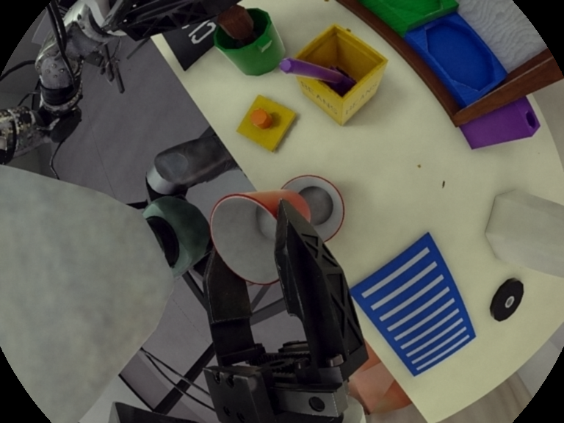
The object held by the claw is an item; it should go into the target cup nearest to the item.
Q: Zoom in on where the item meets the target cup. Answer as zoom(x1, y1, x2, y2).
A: zoom(190, 120, 380, 310)
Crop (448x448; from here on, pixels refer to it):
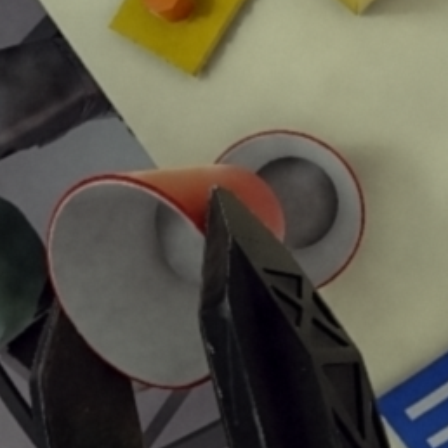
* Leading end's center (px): (230, 220)
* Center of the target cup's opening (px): (279, 215)
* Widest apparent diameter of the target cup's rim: 158 px
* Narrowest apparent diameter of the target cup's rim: 154 px
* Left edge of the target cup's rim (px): (202, 213)
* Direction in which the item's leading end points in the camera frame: [0.47, -0.31, 0.83]
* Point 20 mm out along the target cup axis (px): (270, 224)
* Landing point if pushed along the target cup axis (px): (236, 216)
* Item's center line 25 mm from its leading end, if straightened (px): (209, 233)
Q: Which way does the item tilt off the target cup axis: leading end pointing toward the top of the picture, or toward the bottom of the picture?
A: Up
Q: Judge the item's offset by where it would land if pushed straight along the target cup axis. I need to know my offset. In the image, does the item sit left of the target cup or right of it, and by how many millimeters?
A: Left of it, 14 mm
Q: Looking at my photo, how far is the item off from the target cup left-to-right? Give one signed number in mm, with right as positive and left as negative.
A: -14 mm
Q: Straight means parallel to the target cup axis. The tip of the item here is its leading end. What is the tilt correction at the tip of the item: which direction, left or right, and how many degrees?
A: Left, 14°
